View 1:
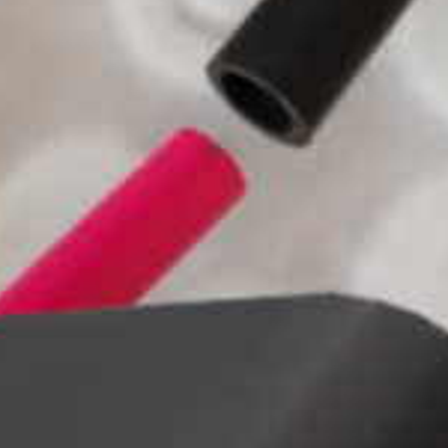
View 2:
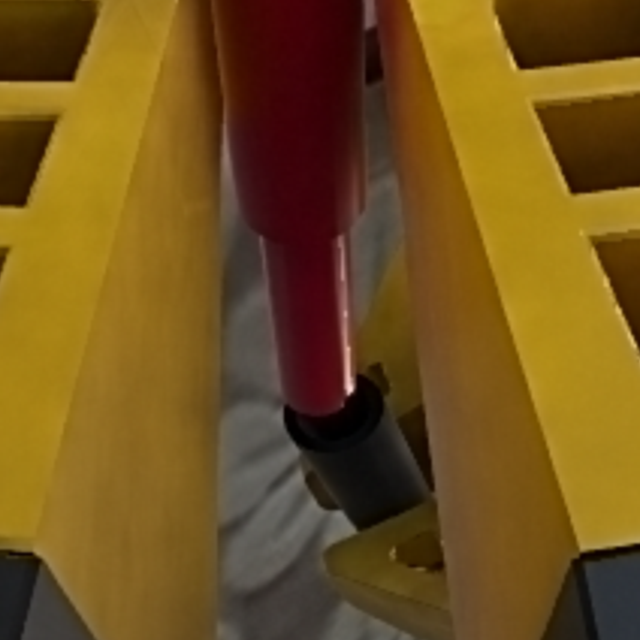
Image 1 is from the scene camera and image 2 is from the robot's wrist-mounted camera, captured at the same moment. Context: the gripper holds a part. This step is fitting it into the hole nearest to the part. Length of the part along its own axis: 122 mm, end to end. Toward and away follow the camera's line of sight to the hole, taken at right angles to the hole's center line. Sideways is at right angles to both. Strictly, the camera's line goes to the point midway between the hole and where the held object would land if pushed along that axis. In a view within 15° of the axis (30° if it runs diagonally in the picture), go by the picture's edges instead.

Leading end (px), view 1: (209, 166)
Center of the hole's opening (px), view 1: (257, 104)
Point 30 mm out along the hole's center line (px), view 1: (1, 430)
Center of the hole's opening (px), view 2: (333, 410)
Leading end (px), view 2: (317, 383)
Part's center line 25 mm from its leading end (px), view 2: (306, 258)
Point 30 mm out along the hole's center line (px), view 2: (250, 263)
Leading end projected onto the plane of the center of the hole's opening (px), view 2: (332, 410)
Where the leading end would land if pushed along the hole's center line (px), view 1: (257, 104)

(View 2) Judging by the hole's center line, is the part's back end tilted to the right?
Yes

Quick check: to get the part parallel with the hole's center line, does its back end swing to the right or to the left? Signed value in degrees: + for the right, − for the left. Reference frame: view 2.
-10

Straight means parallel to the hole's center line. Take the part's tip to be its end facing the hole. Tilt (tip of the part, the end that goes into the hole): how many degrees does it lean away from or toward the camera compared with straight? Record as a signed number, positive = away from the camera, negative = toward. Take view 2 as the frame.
7°

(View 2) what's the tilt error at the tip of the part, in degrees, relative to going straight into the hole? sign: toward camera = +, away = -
-7°

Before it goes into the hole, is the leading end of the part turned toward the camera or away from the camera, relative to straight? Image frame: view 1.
away
